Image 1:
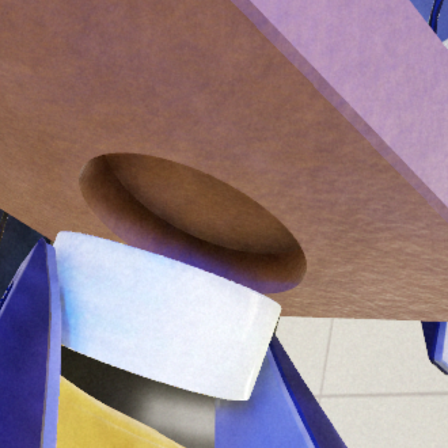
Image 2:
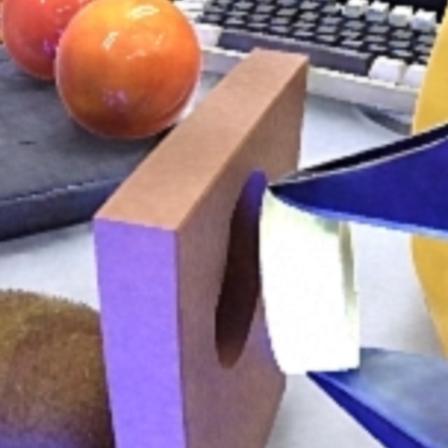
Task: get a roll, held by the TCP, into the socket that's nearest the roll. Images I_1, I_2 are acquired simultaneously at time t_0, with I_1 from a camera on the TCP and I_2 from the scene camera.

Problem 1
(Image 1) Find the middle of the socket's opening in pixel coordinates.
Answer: (186, 234)

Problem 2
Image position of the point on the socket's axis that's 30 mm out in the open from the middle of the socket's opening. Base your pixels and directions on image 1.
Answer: (121, 370)

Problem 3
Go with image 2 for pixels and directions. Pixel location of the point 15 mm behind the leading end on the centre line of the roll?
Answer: (337, 272)

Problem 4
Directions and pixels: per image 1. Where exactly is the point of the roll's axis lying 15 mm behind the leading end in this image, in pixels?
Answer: (143, 344)

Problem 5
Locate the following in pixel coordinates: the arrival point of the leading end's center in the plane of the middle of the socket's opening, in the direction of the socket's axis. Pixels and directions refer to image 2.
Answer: (243, 272)

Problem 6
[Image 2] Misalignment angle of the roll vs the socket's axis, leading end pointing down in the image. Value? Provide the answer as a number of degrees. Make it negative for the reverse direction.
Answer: 14

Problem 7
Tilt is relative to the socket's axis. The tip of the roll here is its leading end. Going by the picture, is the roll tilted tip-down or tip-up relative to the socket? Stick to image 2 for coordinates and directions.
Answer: tip-down

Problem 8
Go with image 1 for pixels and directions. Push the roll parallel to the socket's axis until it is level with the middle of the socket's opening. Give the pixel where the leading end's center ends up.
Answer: (186, 233)

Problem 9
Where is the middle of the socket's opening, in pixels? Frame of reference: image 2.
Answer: (243, 269)

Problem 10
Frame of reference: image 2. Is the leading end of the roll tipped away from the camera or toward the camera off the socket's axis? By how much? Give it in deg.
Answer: Toward, 1 deg

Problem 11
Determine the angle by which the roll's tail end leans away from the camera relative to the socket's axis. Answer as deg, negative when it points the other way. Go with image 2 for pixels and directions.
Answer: 1

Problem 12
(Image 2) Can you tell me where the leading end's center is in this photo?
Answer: (277, 278)

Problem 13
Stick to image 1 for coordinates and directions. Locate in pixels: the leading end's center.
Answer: (168, 271)

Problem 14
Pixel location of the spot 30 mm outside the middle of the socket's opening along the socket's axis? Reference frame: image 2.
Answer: (362, 289)

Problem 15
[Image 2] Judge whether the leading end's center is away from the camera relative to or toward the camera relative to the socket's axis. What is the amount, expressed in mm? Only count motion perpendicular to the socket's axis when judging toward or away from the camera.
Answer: 0 mm

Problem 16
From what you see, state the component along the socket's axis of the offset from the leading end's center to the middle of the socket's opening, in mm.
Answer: 9 mm
